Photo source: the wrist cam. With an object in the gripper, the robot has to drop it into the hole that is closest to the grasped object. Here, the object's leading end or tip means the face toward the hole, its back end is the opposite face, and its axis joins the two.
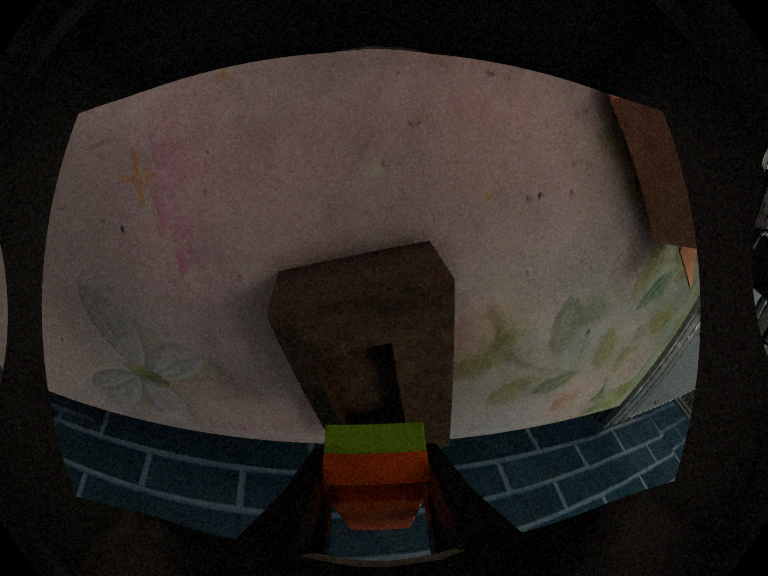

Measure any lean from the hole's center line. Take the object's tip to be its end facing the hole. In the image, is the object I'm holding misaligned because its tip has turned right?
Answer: Yes
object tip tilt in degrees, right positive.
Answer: 7
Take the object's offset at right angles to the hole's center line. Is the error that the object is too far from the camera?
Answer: Yes
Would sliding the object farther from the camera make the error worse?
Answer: Yes
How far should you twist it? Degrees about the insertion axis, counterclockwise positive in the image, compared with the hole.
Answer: +7
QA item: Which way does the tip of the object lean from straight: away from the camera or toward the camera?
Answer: The tip leans 4° toward the camera.
